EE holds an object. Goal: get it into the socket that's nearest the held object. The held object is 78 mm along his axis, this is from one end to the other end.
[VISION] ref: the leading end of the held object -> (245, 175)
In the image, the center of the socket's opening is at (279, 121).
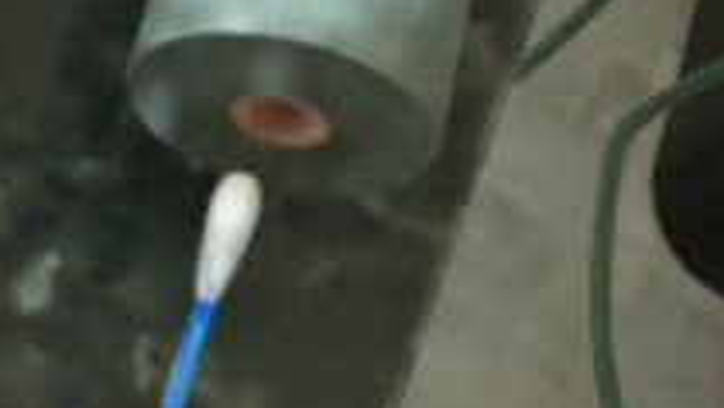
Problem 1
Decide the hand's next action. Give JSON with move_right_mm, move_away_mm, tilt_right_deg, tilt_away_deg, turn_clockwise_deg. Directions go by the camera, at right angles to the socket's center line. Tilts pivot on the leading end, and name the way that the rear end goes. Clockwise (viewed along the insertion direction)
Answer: {"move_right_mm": 2.5, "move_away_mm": -4.3, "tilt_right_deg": 3, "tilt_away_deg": -9, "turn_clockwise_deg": 0}
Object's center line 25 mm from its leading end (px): (184, 370)
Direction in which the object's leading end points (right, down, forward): [0.29, -0.93, 0.22]
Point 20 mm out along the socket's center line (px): (242, 272)
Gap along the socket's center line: 6 mm
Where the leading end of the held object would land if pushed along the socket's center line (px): (255, 132)
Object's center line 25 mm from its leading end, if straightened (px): (195, 366)
